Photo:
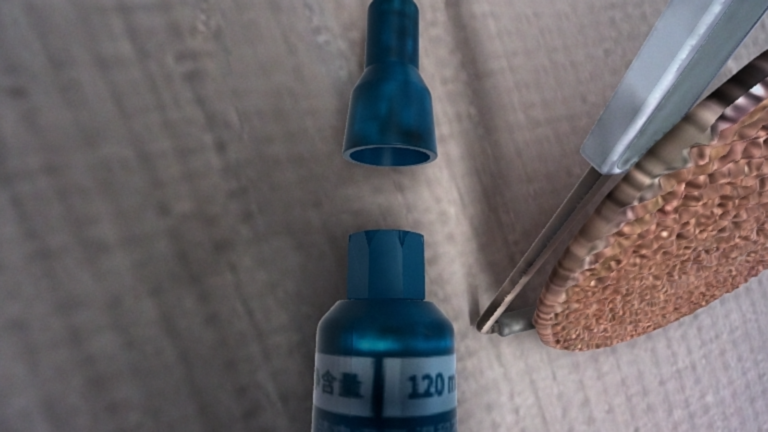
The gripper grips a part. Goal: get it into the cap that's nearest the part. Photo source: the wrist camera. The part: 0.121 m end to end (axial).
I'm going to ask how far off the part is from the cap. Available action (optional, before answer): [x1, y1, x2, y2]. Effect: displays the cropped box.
[240, 52, 620, 432]
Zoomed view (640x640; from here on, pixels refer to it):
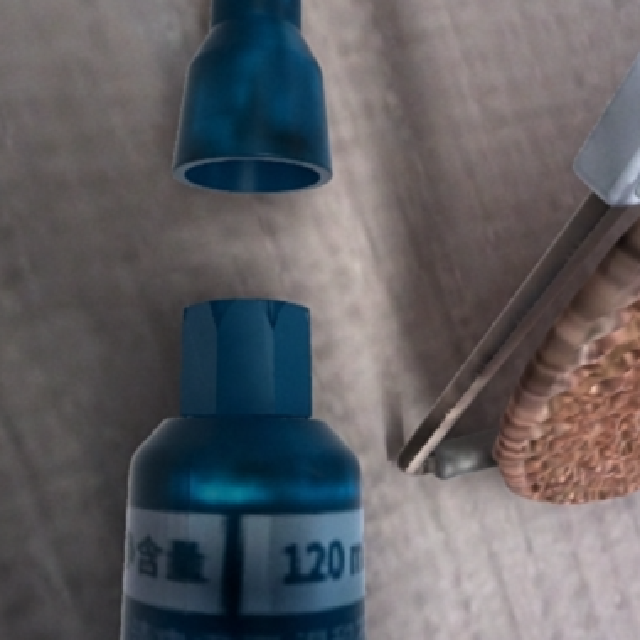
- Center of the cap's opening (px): [252, 177]
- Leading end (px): [246, 312]
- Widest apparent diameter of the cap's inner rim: 135 px
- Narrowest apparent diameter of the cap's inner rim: 33 px
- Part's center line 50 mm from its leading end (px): [244, 602]
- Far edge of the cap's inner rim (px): [251, 192]
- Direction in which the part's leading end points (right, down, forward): [0.01, -0.97, 0.25]
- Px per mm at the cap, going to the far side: 1.2
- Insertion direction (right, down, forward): [0.02, -1.00, 0.09]
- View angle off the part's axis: 78 degrees
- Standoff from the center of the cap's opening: 25.9 mm
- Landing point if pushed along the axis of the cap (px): [250, 177]
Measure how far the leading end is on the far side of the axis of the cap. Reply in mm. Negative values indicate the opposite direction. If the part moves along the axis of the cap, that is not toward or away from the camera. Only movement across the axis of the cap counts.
0.0
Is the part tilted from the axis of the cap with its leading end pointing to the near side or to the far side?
Far side
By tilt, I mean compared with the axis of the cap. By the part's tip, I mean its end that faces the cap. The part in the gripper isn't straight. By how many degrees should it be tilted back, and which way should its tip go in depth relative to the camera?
10°, tip toward the camera
